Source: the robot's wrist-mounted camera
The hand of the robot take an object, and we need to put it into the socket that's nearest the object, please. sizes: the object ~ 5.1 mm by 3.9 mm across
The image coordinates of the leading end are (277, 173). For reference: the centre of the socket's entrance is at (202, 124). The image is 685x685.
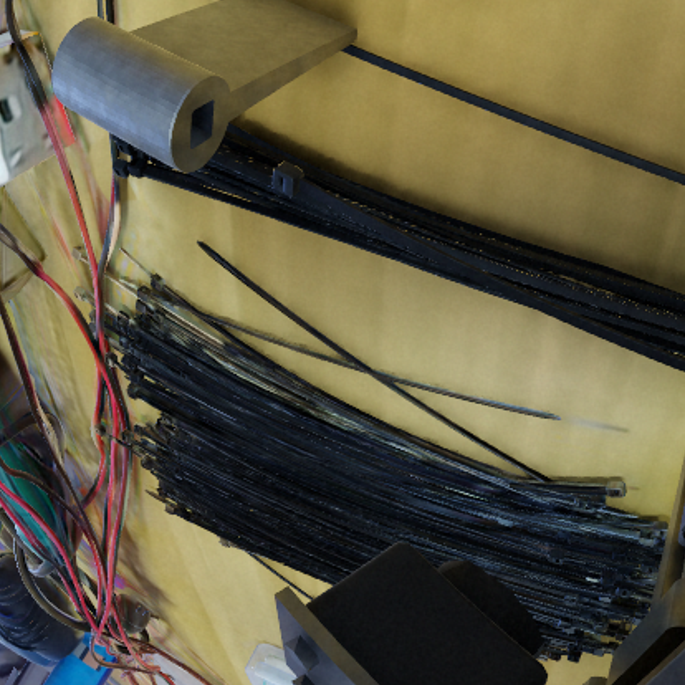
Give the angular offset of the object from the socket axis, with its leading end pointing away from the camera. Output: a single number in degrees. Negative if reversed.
1
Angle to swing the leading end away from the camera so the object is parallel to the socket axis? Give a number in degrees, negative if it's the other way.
-1
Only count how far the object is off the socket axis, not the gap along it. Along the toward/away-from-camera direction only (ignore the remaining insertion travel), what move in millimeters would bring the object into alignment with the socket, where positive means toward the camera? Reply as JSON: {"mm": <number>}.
{"mm": 5.1}
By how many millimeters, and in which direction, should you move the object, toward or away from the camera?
5.1 mm toward the camera
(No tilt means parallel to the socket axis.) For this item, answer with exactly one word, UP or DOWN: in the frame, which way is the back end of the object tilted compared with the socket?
DOWN
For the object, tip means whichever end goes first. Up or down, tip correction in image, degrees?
Down 4°
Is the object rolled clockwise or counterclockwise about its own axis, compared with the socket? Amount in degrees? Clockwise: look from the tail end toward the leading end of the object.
Can't tell exactly from this view: probably between 18° clockwise and 13° counterclockwise. I'd look again from closer, or from another side.
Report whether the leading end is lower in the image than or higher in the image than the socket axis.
lower
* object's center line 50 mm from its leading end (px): (498, 288)
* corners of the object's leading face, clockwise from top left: (272, 167), (283, 158), (282, 178), (270, 187)
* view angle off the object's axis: 64°
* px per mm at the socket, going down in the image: 5.0
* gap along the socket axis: 17.8 mm
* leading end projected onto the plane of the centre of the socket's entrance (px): (209, 140)
